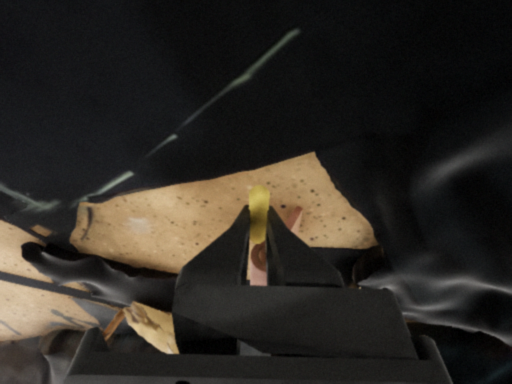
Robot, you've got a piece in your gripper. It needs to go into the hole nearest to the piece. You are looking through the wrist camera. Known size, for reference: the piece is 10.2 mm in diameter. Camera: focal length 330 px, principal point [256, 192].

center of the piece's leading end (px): [257, 239]
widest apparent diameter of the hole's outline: 21 px
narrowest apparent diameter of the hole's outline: 18 px
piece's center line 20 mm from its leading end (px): [258, 215]
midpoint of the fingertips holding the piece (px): [258, 214]
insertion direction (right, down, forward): [-0.02, 0.66, 0.75]
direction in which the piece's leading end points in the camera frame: [-0.03, 0.73, 0.68]
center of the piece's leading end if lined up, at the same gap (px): [270, 247]
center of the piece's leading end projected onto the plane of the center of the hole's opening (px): [257, 248]
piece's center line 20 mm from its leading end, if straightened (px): [258, 218]

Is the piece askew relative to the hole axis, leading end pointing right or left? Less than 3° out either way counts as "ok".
ok

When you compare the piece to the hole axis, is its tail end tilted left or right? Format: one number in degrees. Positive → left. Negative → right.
0

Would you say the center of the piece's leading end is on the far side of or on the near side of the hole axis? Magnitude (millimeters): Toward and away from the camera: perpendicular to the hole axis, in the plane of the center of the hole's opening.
far side, 4.5 mm

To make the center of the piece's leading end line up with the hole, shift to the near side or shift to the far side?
near side

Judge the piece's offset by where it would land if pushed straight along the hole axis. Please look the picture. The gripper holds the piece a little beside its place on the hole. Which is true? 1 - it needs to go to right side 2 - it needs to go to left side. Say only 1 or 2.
1

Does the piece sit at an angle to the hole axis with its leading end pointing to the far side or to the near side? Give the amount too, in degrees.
near side, 6°

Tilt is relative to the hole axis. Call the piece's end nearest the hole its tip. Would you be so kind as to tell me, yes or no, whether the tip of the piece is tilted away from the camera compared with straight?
No
